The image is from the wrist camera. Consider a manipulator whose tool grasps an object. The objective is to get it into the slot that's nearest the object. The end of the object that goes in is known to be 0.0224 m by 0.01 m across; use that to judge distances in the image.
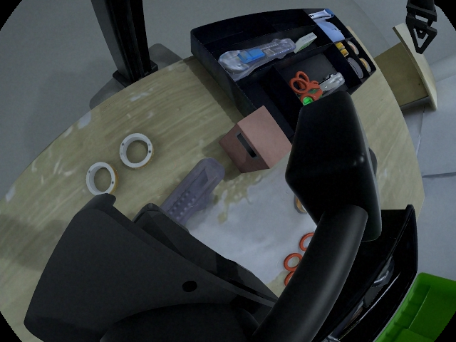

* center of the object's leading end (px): (217, 162)
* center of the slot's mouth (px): (246, 146)
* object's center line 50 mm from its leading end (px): (177, 209)
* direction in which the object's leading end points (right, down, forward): [0.62, -0.74, 0.25]
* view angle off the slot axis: 65.9°
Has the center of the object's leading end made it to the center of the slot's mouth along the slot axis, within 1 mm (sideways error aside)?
no
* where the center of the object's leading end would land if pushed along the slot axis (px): (241, 144)
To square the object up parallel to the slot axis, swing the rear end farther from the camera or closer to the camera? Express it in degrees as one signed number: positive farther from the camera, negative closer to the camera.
+0.5
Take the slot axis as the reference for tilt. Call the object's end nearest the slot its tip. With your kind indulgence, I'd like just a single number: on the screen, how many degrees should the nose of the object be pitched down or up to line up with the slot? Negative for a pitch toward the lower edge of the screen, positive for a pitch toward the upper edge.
-11.0°
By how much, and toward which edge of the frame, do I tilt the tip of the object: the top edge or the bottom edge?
11.0° toward the bottom edge
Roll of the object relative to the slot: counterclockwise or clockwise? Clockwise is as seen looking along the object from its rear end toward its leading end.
clockwise
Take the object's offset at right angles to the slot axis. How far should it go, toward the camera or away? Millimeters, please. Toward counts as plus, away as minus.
+7.1 mm
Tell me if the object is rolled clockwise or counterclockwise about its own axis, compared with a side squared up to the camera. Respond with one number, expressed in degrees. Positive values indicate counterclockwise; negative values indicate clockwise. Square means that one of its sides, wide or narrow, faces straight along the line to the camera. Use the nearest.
-20.3
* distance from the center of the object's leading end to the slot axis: 8.0 mm
